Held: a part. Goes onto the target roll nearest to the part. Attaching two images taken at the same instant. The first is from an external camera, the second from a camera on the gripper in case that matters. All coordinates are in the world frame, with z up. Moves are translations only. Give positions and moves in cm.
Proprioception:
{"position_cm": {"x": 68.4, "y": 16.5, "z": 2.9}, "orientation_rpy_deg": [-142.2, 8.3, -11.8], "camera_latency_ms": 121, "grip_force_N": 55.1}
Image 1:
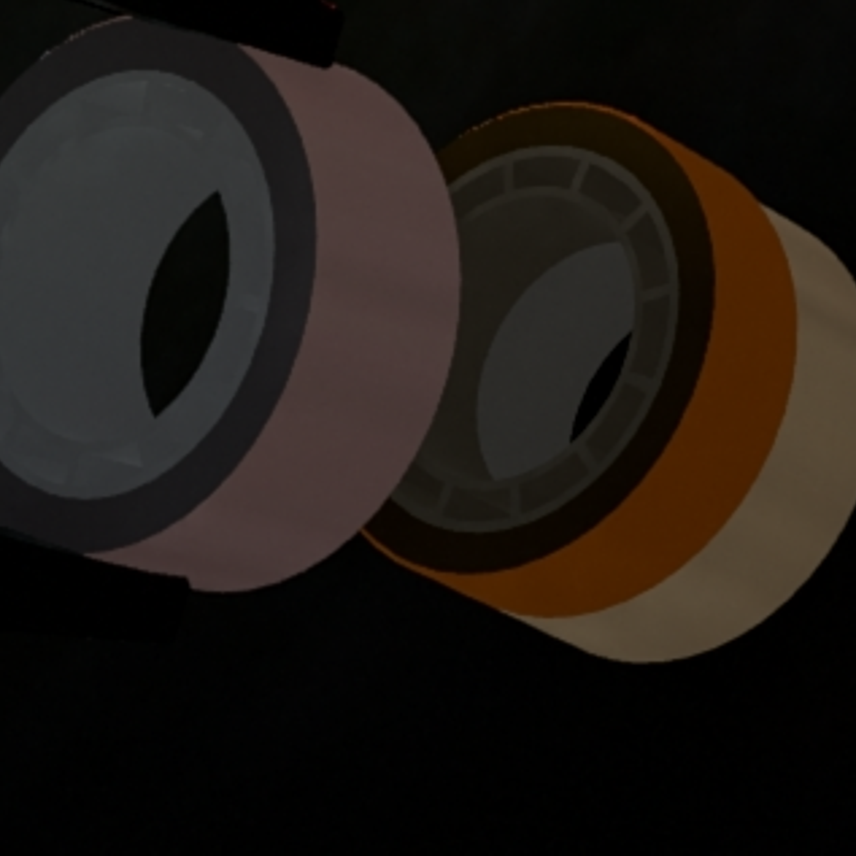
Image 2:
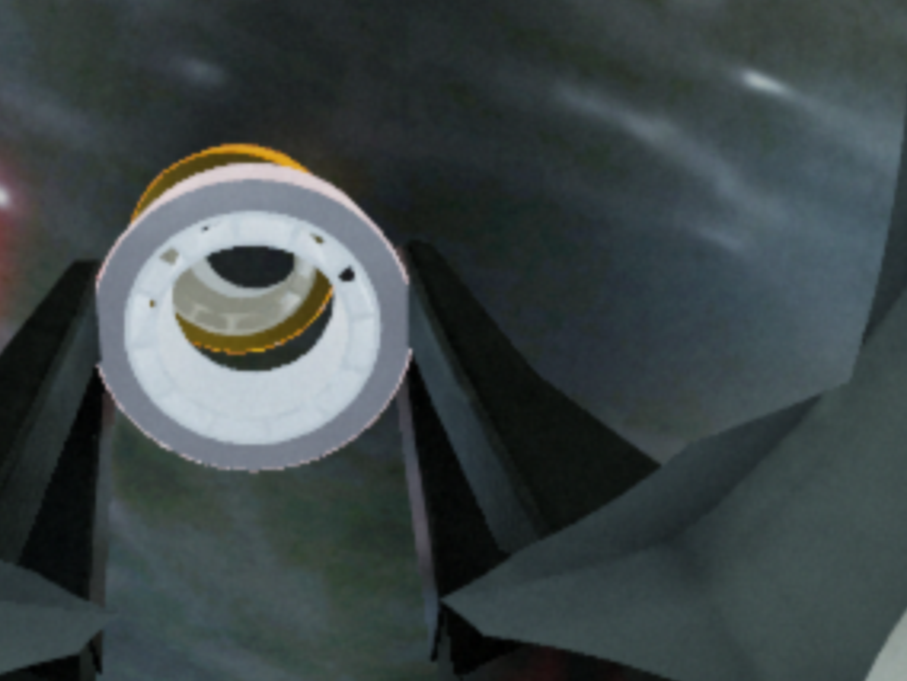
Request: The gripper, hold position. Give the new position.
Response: {"x": 68.4, "y": 16.5, "z": 2.9}
